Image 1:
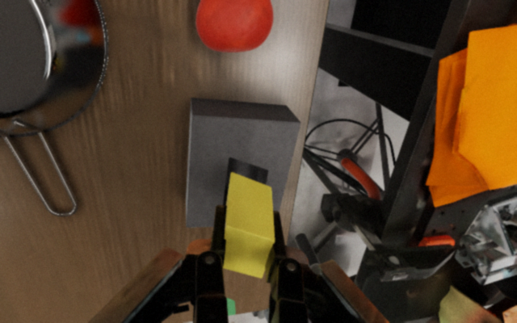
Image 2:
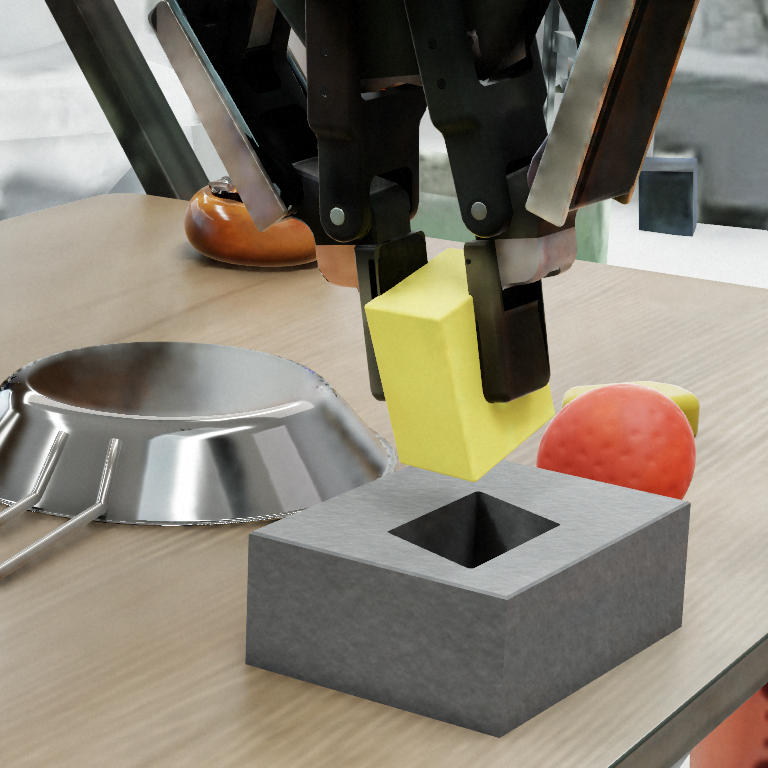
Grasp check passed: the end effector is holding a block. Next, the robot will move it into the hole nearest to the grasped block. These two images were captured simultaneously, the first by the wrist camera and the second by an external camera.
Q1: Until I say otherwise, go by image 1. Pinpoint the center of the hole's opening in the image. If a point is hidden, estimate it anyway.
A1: (245, 188)
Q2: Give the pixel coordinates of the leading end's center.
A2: (247, 200)
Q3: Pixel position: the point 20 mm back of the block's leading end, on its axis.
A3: (246, 225)
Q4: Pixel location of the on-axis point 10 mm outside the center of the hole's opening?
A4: (247, 196)
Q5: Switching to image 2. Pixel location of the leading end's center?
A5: (478, 439)
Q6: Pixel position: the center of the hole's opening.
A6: (474, 528)
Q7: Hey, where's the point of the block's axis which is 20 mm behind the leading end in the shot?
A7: (461, 362)
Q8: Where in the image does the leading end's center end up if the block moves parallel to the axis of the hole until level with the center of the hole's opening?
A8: (474, 520)
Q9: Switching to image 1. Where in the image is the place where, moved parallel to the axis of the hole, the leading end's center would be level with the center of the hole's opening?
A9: (242, 183)
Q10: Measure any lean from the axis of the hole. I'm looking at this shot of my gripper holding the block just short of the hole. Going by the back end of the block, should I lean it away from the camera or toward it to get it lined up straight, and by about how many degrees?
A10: Toward the camera, 7°
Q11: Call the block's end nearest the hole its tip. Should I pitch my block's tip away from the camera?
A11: Yes.
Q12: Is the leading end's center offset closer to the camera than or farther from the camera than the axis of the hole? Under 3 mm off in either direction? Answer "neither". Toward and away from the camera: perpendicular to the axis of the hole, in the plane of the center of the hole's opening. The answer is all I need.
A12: Closer
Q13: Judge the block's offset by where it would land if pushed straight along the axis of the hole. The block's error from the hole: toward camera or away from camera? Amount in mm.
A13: Toward camera, 5.6 mm.
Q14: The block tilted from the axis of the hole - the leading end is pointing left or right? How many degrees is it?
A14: 13° right
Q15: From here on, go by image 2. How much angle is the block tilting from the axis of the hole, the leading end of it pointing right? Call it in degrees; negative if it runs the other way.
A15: 14
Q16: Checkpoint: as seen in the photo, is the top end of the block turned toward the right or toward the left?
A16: left
